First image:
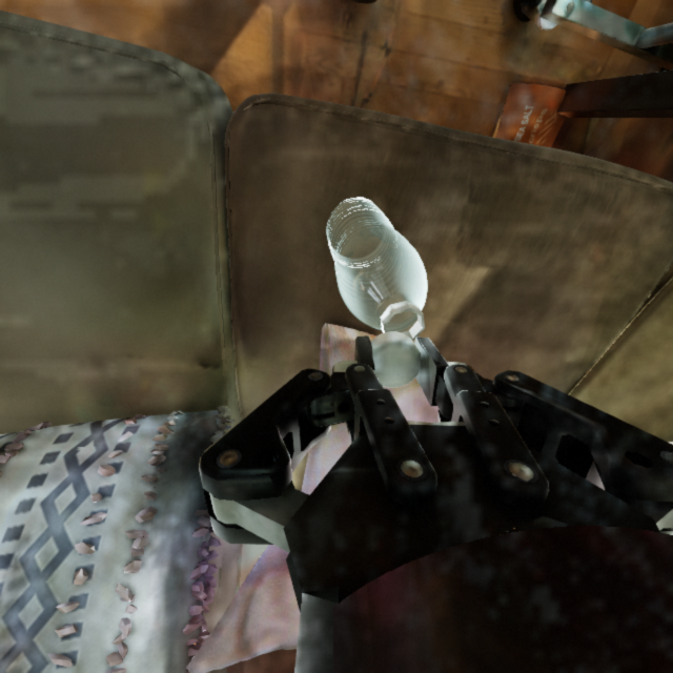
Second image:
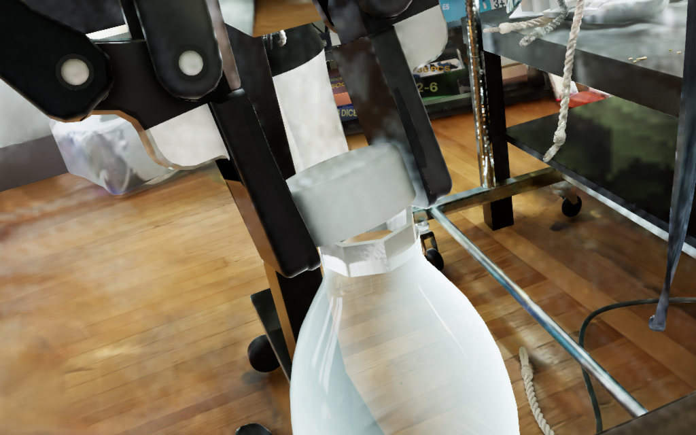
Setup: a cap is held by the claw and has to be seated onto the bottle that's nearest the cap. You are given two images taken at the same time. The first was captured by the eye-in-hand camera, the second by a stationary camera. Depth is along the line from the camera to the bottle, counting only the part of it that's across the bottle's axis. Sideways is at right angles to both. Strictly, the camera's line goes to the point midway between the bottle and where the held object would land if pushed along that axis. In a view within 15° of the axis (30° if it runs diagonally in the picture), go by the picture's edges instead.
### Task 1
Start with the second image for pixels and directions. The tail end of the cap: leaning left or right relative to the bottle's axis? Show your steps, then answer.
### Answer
Leading end at x=352, y=218
10 mm back along its center line: x=335, y=176
If it were straight, that would be at x=343, y=176
The difference has a component of 8.0 px left
At about 4.72 px/mm, that's 8.0 / 4.72 = 1.7 mm
Its tail end leans asin(1.7 / 10) = 10° that way, so its leading end points right
So: Left
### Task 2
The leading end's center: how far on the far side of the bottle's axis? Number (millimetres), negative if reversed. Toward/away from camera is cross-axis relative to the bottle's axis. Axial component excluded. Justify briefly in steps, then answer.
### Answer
The second image: leading end at x=352, y=218, bottle at x=364, y=221
The first image: leading end at x=390, y=355, bottle at x=404, y=327
Let g be the gap along the axis, d the offset away from the second image's camera, and s the offset to the right in the second image
s ≈ -2.7 mm
In the second image it looks 1.2 mm out along the axis: 0.9 g + 0.44 d = 1.2
In the first image it looks 11.4 mm out along the axis: 0.62 g - 0.5 d + 0.61 s = 11.4
Solving: g = 8.8 mm, d = -15.2 mm
So: -15.2
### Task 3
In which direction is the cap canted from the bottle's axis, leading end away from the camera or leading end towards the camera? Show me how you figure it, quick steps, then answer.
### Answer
If it were straight, the cap would be seen about 64° from end-on
It's seen about 76° from end-on
Its tail end leans 76 - 64 = 12° away from the camera, so its leading end points towards the camera
So: Towards
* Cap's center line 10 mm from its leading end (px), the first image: x=393, y=363
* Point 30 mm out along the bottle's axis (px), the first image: x=420, y=361
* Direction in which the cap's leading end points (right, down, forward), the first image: [0.00, -0.38, 0.93]
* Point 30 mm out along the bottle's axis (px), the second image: x=340, y=103
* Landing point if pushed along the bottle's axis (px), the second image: x=359, y=253
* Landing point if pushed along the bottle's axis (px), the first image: x=387, y=345
